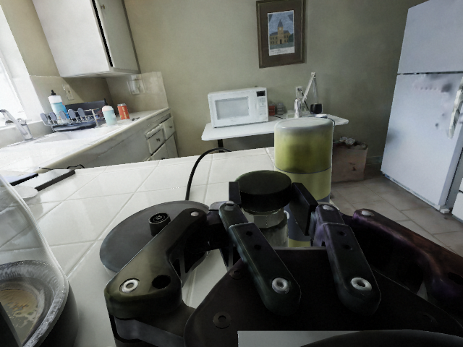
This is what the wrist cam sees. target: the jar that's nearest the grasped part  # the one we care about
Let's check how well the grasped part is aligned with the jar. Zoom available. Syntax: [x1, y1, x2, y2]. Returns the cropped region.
[220, 160, 320, 260]
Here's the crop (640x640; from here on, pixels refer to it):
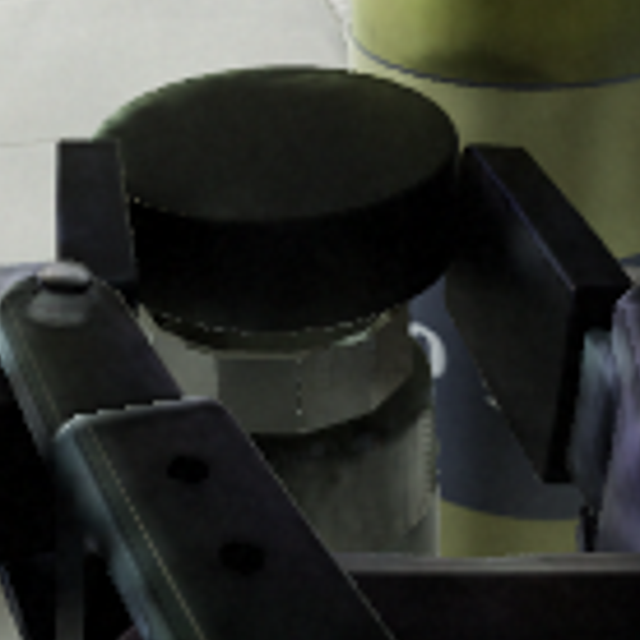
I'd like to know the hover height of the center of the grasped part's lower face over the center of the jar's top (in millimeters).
13 mm
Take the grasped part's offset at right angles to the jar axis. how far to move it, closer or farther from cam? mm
farther, 12 mm
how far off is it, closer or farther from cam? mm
closer, 12 mm
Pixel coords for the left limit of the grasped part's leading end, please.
(96, 247)
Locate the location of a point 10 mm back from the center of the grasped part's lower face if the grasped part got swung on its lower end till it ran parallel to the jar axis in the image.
(270, 165)
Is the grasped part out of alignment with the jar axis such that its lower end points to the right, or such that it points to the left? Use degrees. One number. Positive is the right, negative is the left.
0.1
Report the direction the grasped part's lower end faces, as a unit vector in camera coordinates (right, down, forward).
[0.12, 0.91, 0.40]
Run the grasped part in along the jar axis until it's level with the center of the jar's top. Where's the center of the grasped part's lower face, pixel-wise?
(280, 329)
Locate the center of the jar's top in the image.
(268, 281)
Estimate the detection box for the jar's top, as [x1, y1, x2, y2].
[127, 215, 410, 359]
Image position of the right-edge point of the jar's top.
(414, 273)
